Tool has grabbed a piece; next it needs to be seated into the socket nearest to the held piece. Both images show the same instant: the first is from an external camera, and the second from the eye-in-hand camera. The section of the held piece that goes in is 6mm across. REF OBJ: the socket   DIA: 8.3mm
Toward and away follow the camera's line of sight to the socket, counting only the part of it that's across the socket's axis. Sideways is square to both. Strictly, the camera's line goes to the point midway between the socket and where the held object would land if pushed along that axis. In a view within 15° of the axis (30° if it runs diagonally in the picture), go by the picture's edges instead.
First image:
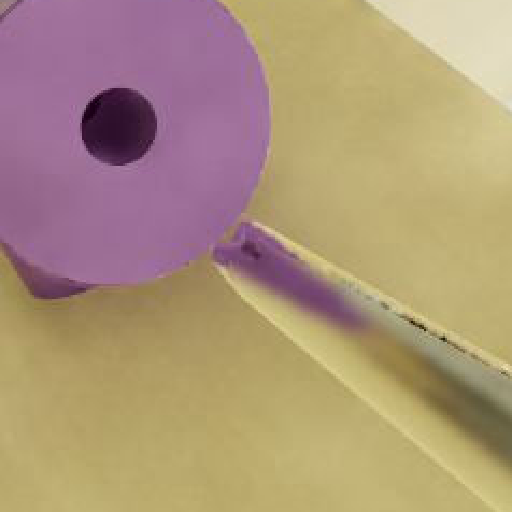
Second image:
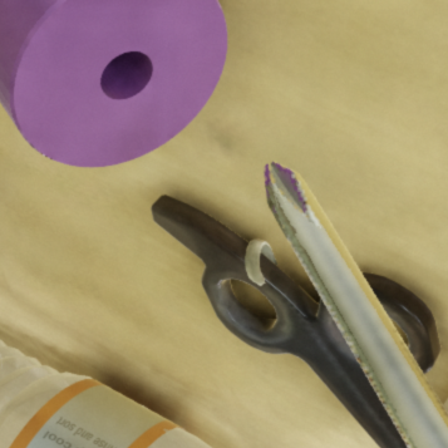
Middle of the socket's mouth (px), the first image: (118, 126)
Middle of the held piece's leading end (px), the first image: (236, 248)
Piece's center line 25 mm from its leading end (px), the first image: (312, 301)
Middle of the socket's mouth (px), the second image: (127, 75)
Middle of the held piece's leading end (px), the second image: (270, 167)
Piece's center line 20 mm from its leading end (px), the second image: (337, 278)
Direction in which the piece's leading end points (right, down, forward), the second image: [-0.45, -0.77, 0.45]
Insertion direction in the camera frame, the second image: [-0.56, -0.70, 0.44]
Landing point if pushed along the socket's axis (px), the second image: (179, 59)
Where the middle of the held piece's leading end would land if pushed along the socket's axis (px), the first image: (159, 194)
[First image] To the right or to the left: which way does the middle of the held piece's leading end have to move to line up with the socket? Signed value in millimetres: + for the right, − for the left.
-4.5
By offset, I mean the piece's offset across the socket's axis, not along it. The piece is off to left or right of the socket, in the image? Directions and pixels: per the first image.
Right
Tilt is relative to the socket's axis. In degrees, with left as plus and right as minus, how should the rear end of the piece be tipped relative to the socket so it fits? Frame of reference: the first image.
-6°
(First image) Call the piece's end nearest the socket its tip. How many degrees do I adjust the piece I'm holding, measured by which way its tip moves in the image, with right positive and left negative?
-6°
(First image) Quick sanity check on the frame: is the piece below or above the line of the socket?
Below
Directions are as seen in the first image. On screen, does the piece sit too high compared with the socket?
No
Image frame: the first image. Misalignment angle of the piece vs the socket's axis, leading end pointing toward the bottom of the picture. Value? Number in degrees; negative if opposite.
5
